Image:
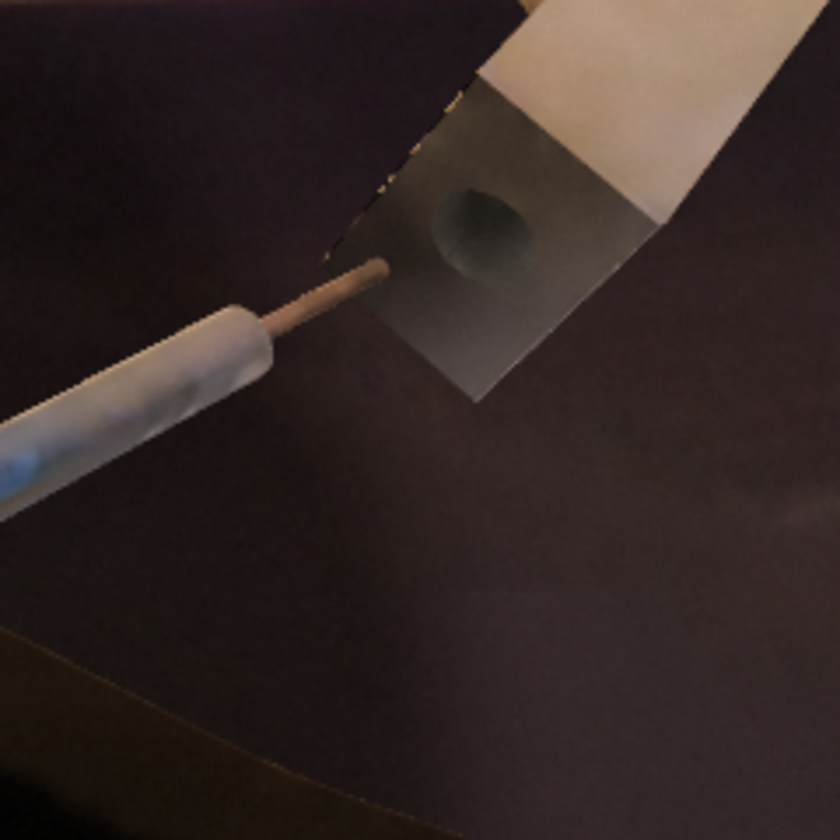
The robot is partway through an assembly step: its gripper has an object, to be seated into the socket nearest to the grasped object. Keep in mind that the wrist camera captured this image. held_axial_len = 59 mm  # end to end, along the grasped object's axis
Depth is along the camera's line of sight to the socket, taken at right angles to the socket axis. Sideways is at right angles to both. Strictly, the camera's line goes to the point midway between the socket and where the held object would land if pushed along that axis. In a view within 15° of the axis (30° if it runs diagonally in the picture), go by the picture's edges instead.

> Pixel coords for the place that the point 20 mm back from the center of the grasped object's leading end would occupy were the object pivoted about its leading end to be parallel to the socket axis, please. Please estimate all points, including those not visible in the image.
(239, 426)
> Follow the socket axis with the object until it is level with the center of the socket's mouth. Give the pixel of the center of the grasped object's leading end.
(389, 257)
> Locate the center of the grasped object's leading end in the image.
(381, 267)
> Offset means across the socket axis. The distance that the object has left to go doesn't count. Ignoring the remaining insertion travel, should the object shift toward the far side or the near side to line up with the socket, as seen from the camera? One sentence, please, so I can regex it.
It should shift toward the near side.
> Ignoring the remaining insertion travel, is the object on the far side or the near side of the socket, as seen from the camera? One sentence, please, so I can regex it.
It is on the far side.
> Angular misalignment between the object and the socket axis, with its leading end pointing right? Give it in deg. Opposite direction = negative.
15
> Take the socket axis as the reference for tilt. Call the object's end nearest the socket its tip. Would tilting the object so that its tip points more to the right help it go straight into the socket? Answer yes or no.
no
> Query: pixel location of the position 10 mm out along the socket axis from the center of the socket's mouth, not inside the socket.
(417, 315)
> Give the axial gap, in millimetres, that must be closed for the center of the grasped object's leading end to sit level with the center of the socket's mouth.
1.4 mm
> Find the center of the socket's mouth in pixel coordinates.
(482, 238)
